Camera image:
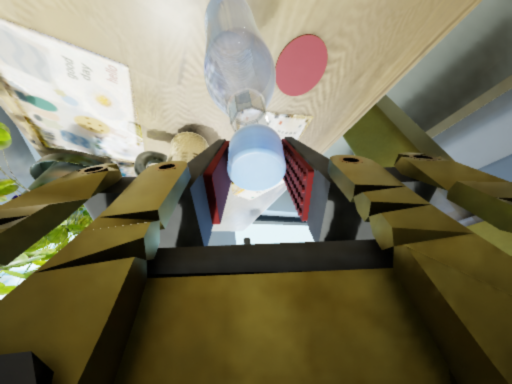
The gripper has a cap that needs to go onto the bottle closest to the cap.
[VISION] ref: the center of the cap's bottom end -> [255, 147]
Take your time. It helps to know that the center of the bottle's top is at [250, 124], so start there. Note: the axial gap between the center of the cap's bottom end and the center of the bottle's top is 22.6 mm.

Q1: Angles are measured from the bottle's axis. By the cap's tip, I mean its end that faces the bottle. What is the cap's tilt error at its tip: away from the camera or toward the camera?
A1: The tip is off by 9° away from the camera.
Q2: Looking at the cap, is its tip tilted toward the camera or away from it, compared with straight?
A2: away
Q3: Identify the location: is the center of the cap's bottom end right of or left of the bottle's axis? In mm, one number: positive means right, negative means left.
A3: 0
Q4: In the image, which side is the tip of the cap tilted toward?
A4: Right
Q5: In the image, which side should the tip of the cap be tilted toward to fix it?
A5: Left
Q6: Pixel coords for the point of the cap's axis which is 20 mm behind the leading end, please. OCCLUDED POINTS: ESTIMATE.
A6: [256, 170]
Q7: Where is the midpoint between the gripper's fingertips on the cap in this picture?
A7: [255, 157]
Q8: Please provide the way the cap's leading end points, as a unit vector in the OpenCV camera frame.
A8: [-0.04, -0.77, 0.63]
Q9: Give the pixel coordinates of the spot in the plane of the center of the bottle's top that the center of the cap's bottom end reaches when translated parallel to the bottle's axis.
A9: [250, 124]
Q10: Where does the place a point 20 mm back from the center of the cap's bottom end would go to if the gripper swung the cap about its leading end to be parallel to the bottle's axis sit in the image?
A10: [260, 173]
